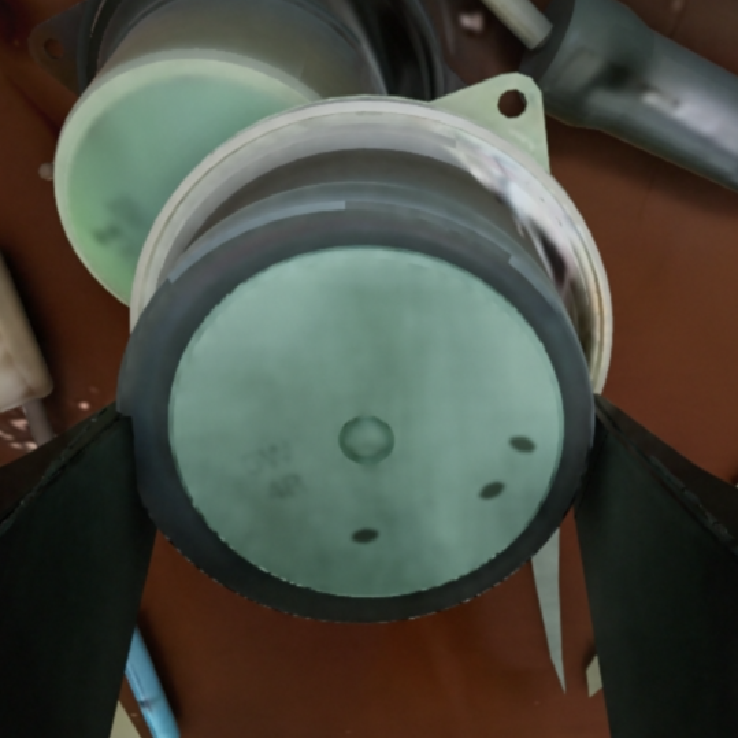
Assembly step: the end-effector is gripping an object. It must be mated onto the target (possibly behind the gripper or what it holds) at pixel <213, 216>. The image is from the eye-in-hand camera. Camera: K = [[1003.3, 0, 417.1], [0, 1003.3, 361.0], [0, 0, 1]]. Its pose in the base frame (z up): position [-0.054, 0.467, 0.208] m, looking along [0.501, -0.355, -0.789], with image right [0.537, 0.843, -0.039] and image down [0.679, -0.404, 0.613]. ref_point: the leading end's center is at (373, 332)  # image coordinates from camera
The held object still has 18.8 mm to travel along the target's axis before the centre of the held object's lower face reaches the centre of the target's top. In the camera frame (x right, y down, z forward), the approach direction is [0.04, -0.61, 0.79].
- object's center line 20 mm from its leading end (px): (368, 386)
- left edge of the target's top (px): (51, 172)
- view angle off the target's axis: 32.4°
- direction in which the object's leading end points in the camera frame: [-0.01, -0.42, 0.91]
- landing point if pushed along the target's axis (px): (380, 269)
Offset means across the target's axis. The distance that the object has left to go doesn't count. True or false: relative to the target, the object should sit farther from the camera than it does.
False
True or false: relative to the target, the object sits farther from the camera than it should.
True
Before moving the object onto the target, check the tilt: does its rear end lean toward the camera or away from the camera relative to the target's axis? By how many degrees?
toward, 13.4°
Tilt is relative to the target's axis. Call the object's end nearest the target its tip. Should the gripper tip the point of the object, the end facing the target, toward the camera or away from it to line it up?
Toward the camera
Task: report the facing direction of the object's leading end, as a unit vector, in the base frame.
[0.17, -0.16, -0.97]
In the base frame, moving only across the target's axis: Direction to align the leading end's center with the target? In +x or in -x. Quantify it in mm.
-x, 23.9 mm
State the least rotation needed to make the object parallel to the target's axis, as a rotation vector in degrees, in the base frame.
[9, 10, 0]
